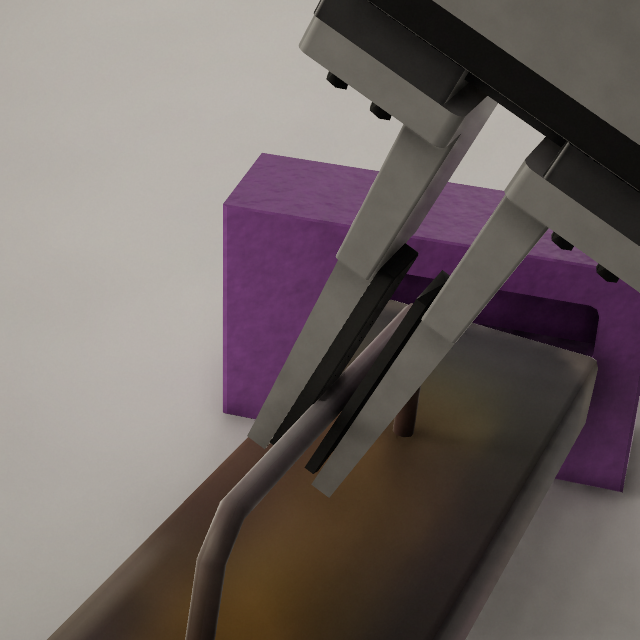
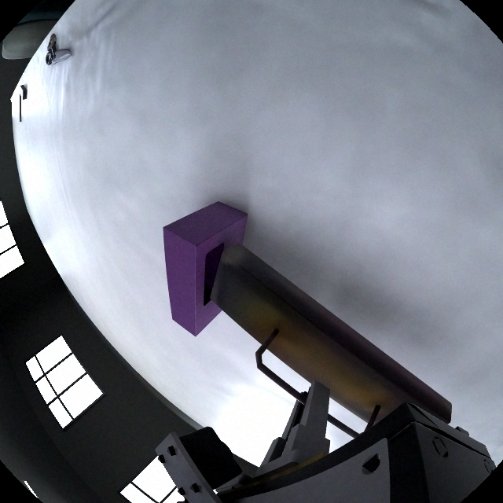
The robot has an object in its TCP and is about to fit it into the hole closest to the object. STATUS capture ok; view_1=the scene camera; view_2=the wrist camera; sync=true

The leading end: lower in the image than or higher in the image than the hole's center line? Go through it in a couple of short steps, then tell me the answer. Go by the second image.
Leading end at (222, 272), hole at (213, 276)
Gap along the axis ≈ 4.9 mm
Pushed straight in, it lands at (218, 269)
Its miss has a component of 8.8 px toward the top of the picture
Scale that way ≈ 1.18 px/mm
Offset = 8.8 / 1.18 = 7.5 mm
So: Higher
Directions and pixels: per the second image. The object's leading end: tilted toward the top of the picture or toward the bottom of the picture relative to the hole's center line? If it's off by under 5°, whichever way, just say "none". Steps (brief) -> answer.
Leading end at (222, 272)
50 mm back along its center line: (268, 310)
If it were straight, that would be at (274, 300)
The difference has a component of 11.2 px toward the bottom of the picture
At about 1.28 px/mm, that's 11.2 / 1.28 = 8.8 mm
Its back end leans asin(8.8 / 50) = 10° that way, so its leading end points toward the top of the picture
So: Up
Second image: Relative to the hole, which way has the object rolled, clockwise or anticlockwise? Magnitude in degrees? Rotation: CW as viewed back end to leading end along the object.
3° clockwise
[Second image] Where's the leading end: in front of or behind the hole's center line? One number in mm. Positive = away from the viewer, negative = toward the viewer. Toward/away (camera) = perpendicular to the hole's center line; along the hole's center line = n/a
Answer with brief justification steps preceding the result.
The second image: leading end at (222, 272), hole at (213, 276)
The first image: leading end at (484, 359), hole at (477, 325)
Let g be the gap along the axis, d the offset away from the second image's camera, and s the offset downward in the second image
s ≈ -7.5 mm
In the second image it looks 5.2 mm out along the axis: 0.91 g + 0.42 d + 0.01 s = 5.2
In the first image it looks 4.9 mm across the axis (right is positive): -0.58 d - 0.82 s = 4.9
Solving: g = 4.8 mm, d = 2.2 mm
So: 2.2
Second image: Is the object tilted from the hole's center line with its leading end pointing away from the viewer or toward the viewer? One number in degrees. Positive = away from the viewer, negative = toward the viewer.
0
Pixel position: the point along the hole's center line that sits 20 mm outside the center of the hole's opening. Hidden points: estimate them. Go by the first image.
(461, 365)
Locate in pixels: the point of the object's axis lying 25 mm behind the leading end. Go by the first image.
(454, 398)
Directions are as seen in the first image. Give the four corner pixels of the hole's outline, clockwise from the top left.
(365, 266), (600, 307), (588, 383), (361, 342)
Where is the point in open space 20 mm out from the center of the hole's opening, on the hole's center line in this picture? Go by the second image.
(232, 287)
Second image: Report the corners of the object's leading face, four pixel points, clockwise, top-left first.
(222, 249), (239, 241), (223, 288), (208, 298)
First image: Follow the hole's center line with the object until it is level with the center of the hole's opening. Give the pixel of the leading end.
(487, 350)
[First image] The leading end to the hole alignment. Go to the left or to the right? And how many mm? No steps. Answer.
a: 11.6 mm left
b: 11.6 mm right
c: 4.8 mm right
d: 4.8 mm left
d
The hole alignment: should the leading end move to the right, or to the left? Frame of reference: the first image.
Left
